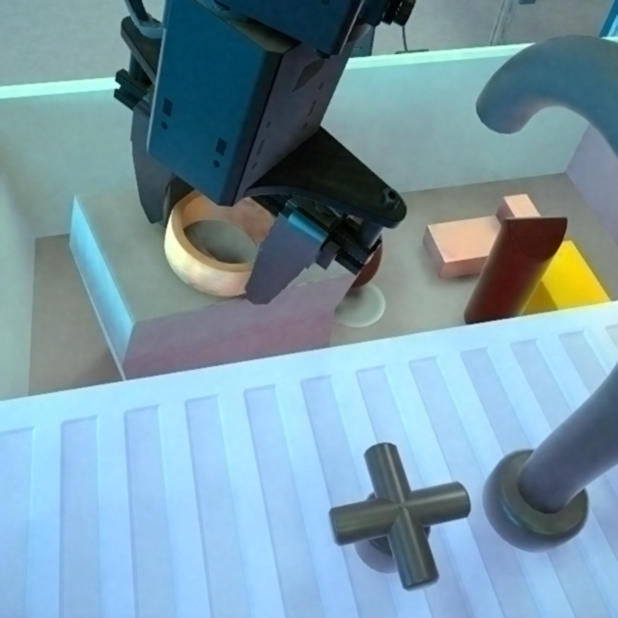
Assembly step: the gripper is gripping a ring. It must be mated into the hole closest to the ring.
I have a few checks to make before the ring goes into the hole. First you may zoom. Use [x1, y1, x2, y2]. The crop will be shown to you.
[30, 80, 360, 410]
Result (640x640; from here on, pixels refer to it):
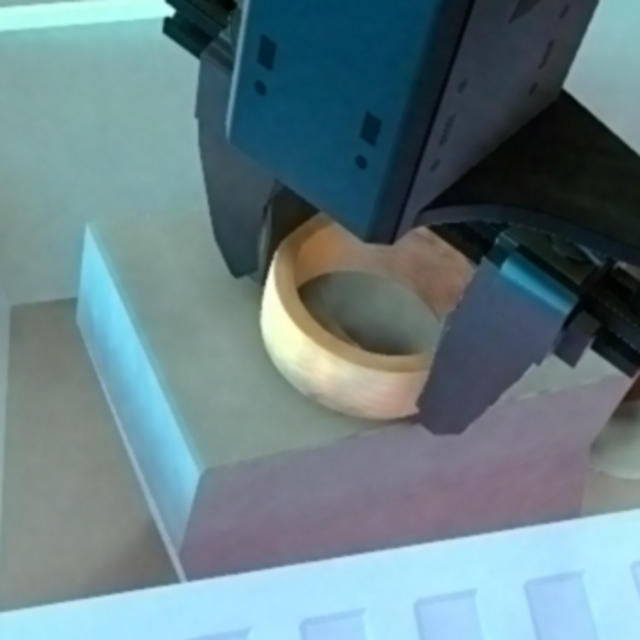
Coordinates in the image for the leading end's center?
(364, 334)
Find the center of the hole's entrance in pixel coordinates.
(418, 294)
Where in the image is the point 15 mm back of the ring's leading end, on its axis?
(382, 285)
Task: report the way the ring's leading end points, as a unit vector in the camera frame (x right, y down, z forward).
[-0.33, 0.54, 0.77]
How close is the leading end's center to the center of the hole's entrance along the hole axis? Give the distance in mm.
1.6 mm
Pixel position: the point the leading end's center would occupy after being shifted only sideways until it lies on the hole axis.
(421, 289)
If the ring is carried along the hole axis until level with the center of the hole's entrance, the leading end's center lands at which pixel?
(362, 340)
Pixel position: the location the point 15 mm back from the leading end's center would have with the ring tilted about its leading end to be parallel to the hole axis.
(384, 283)
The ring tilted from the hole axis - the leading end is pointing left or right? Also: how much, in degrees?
Right, 1°
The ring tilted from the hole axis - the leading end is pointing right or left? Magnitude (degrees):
Right, 1°
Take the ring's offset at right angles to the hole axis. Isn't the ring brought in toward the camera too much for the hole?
Yes
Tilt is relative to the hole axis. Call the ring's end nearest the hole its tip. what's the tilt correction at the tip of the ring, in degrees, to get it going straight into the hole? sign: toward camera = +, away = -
+3°
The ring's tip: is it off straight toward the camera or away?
Away, by 3°.
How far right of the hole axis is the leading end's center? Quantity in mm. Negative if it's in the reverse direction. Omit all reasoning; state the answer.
-6.9
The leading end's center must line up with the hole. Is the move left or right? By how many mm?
Right, 6.9 mm
